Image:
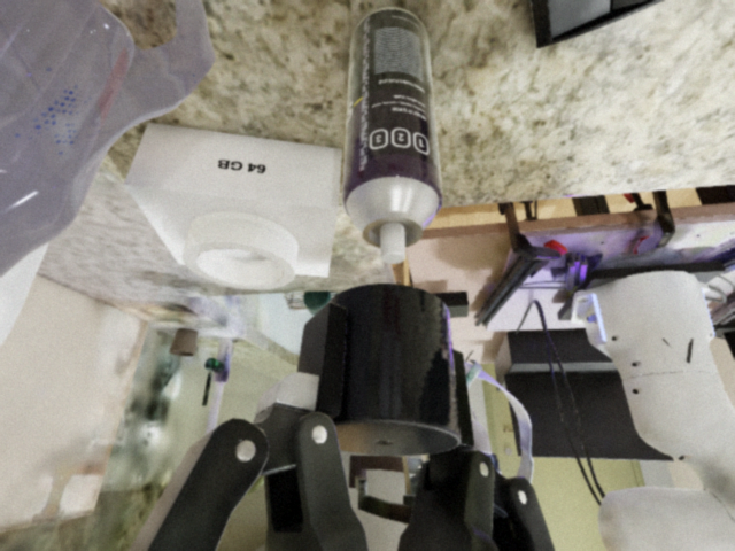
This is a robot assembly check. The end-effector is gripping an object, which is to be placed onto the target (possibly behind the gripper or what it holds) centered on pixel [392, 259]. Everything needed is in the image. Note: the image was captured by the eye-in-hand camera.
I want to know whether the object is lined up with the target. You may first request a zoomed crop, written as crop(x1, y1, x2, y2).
crop(260, 220, 510, 470)
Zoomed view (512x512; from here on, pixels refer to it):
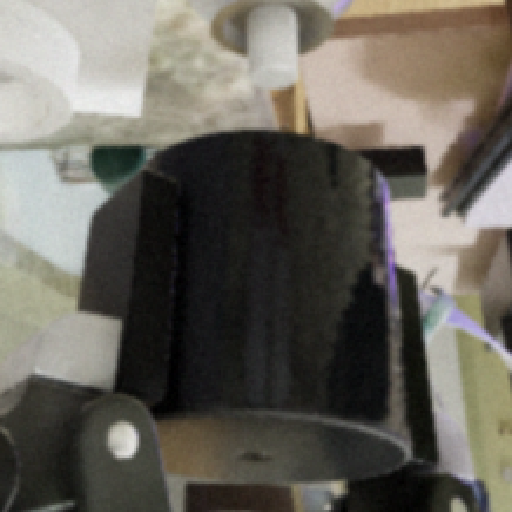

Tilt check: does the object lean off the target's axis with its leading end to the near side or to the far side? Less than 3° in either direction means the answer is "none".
far side

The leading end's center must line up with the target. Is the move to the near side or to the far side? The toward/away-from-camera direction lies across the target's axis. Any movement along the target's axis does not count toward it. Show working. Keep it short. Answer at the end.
Leading end at (258, 202), target at (272, 80)
Gap along the axis ≈ 33.1 mm
Pushed straight on, it lands at (258, 60)
Its miss has a component of 20.4 px to the near side
Scale that way ≈ 2.11 px/mm
Offset = 20.4 / 2.11 = 9.7 mm
Answer: far side
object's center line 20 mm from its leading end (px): (257, 296)
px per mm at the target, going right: 4.3
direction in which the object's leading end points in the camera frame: [0.05, -0.81, 0.59]
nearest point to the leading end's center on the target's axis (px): (274, 216)
